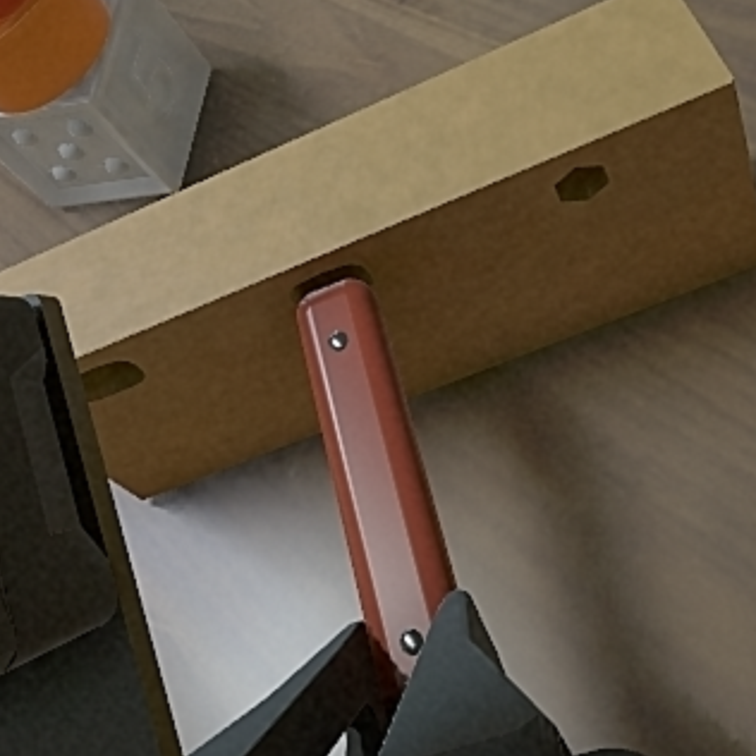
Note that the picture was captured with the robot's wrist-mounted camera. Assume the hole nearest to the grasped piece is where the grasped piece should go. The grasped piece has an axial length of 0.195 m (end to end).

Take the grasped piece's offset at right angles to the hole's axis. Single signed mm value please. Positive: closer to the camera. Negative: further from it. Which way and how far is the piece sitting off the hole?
4.0

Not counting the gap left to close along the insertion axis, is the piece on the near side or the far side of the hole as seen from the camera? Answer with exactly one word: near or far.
near

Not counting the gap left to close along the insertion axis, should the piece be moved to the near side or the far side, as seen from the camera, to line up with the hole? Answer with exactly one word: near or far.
far

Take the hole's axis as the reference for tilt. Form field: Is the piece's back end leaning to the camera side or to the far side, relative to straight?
The back end leans 7° to the far side.

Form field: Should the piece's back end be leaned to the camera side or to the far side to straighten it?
The back end should be leaned 7° to the camera side.

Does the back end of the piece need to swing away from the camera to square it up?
No
